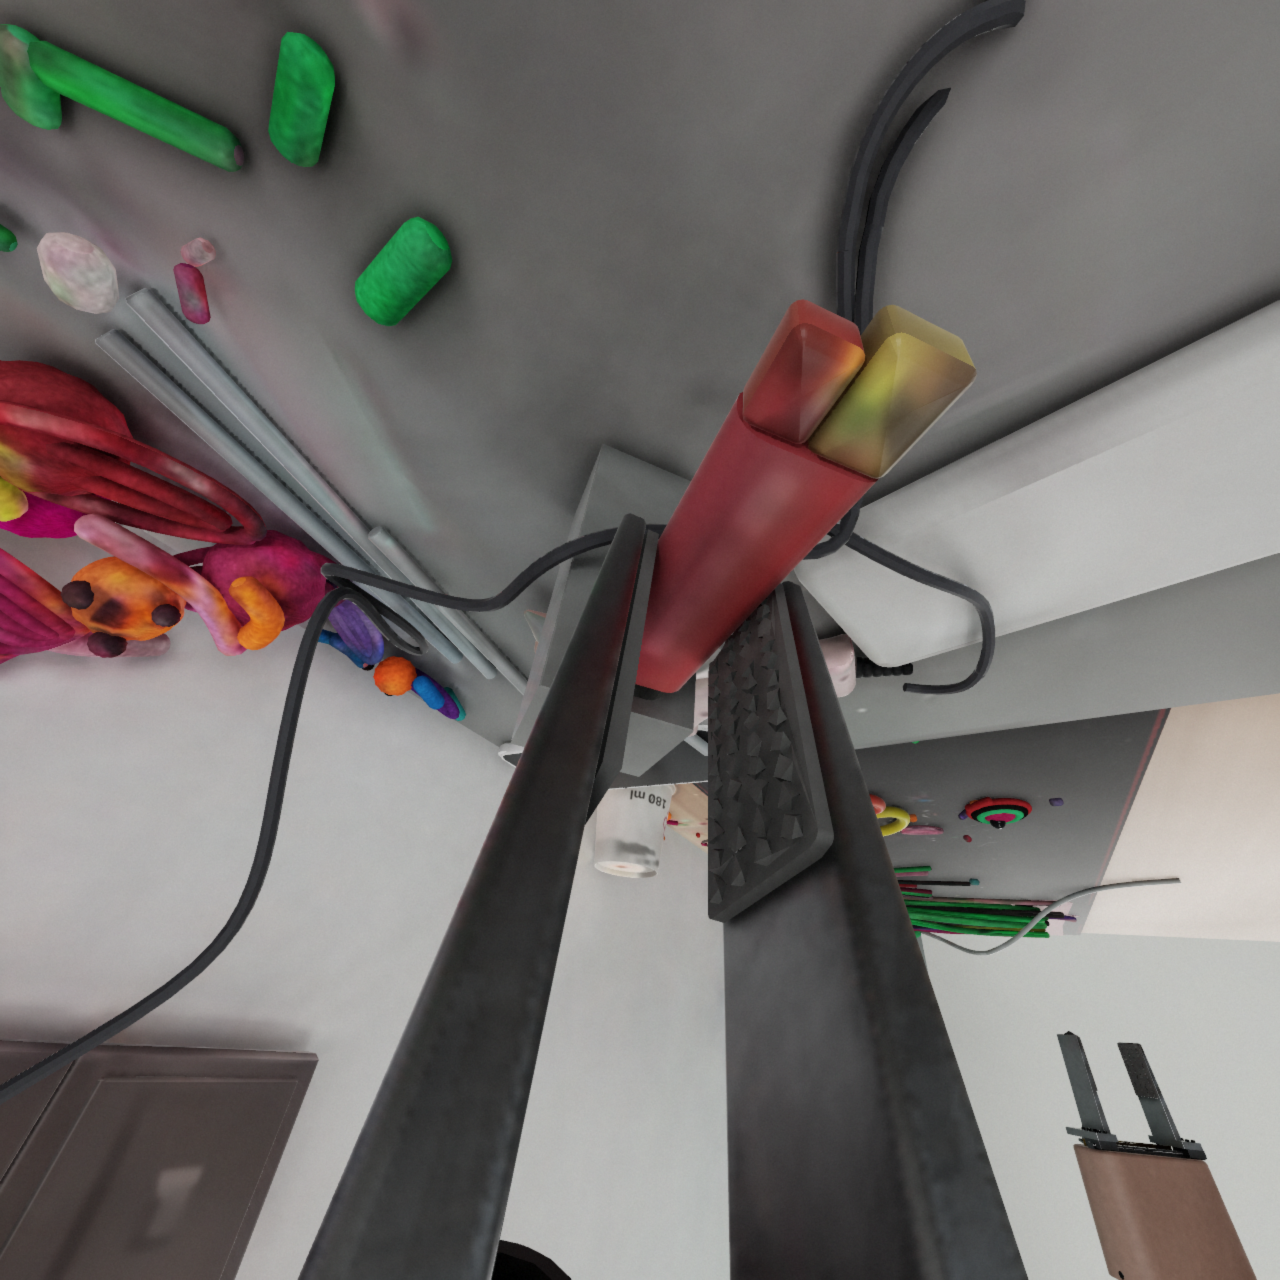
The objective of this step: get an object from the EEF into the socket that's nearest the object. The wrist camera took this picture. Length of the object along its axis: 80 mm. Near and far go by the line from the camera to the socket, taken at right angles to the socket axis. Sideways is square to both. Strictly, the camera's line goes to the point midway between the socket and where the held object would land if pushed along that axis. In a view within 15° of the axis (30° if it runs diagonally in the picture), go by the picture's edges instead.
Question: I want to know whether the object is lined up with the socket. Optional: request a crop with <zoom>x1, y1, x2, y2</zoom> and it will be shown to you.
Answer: <zoom>490, 410, 920, 840</zoom>
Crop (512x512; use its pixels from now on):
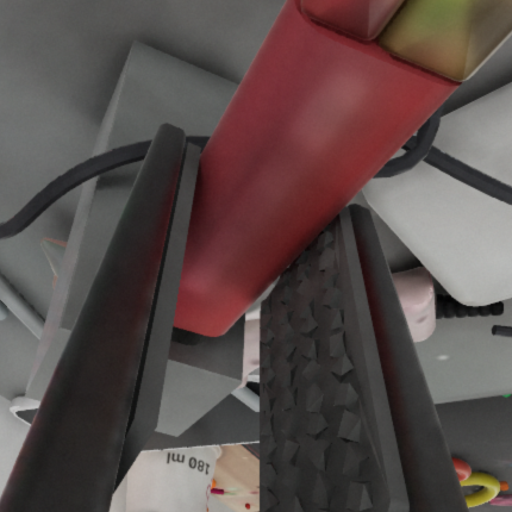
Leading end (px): (179, 305)
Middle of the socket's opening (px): (157, 306)
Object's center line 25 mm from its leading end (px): (231, 235)
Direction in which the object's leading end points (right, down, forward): [-0.33, 0.49, 0.80]
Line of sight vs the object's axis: 34°
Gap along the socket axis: 4.5 mm
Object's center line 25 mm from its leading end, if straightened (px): (238, 231)
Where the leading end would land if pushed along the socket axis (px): (170, 316)
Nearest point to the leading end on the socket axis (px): (165, 294)

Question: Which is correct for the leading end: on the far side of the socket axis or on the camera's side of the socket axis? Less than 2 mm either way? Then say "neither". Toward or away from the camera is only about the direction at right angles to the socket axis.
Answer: neither

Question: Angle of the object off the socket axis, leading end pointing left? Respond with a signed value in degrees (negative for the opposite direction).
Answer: -1

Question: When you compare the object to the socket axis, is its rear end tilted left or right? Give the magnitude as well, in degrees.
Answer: 1° left

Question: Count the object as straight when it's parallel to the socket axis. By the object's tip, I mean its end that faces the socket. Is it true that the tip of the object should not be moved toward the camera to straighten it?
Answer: No

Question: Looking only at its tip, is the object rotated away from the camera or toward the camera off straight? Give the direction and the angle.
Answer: Away from the camera, 3°

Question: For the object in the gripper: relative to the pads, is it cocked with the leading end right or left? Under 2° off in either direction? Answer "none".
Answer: none
